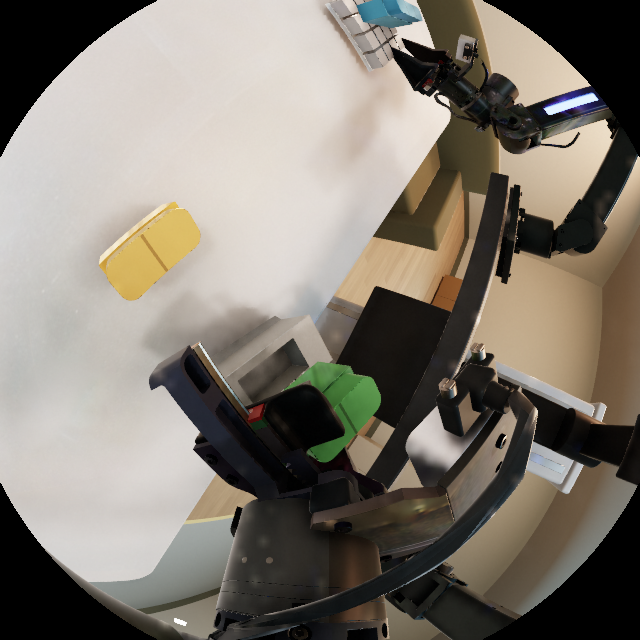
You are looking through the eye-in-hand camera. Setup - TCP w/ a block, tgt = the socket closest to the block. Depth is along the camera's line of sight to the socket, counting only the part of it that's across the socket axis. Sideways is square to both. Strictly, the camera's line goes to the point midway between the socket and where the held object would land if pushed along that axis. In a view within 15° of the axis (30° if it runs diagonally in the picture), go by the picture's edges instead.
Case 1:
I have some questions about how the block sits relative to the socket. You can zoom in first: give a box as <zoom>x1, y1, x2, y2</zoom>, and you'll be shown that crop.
<zoom>160, 290, 370, 500</zoom>
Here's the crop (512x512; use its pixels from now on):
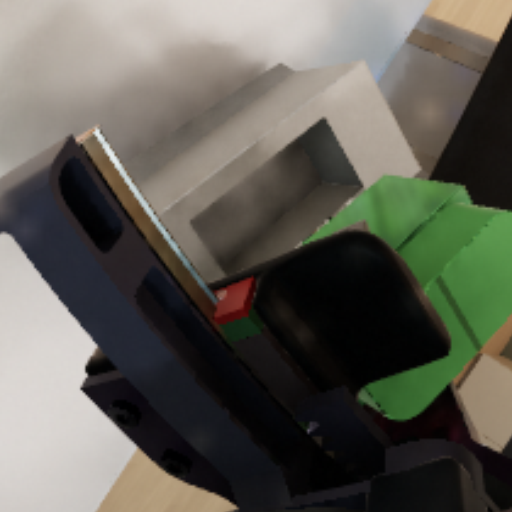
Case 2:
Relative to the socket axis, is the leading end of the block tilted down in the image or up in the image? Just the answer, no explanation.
Up
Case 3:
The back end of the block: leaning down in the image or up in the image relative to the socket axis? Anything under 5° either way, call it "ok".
ok
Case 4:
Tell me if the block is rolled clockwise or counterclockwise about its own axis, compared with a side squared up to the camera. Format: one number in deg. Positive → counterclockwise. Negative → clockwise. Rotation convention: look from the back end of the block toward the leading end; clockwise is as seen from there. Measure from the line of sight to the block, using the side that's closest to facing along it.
-29
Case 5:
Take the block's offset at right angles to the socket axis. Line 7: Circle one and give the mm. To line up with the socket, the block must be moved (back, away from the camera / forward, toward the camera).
Forward, toward the camera, 11 mm
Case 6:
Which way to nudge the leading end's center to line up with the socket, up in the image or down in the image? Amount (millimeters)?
Up, 16 mm
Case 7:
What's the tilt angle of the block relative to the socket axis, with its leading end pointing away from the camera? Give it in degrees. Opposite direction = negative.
3
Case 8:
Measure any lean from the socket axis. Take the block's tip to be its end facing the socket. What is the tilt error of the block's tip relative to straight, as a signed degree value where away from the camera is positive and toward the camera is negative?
+3°
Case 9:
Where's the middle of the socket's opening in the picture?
(283, 203)
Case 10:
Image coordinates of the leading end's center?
(340, 267)
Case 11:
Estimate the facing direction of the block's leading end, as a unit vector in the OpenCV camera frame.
[-0.58, 0.05, 0.81]
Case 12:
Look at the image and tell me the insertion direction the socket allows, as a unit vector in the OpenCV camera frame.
[-0.63, 0.08, 0.77]
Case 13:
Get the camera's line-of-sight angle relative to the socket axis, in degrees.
30°
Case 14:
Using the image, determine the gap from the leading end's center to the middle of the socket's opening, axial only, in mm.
26 mm
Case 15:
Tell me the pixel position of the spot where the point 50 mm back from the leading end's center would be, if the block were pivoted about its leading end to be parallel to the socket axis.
(451, 299)
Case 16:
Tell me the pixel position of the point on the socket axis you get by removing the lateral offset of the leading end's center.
(323, 211)
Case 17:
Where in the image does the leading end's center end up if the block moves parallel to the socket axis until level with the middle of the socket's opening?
(298, 254)
